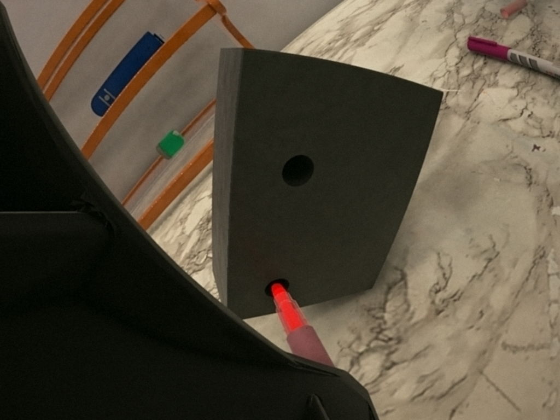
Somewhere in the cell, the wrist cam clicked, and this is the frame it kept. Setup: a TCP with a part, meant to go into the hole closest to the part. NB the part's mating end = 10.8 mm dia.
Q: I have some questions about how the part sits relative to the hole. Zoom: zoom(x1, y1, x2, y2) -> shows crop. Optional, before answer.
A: zoom(200, 240, 340, 380)
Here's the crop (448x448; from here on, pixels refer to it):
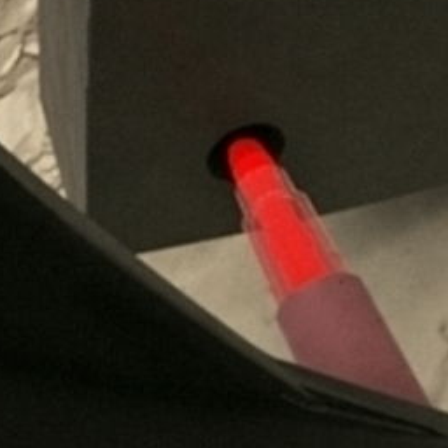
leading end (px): (240, 141)
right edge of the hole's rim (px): (284, 134)
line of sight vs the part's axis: 51°
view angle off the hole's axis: 53°
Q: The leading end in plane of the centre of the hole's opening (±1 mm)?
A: no
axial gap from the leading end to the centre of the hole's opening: 0.003 m
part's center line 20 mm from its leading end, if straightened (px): (300, 260)
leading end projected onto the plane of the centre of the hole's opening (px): (233, 127)
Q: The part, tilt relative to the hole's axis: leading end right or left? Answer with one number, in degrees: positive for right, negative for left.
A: 0
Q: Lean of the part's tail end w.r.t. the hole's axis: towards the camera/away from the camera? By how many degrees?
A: 0°
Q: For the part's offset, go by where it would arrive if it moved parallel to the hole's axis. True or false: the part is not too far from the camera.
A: True
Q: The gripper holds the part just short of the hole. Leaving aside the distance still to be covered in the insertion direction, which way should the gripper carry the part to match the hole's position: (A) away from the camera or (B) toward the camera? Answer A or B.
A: A
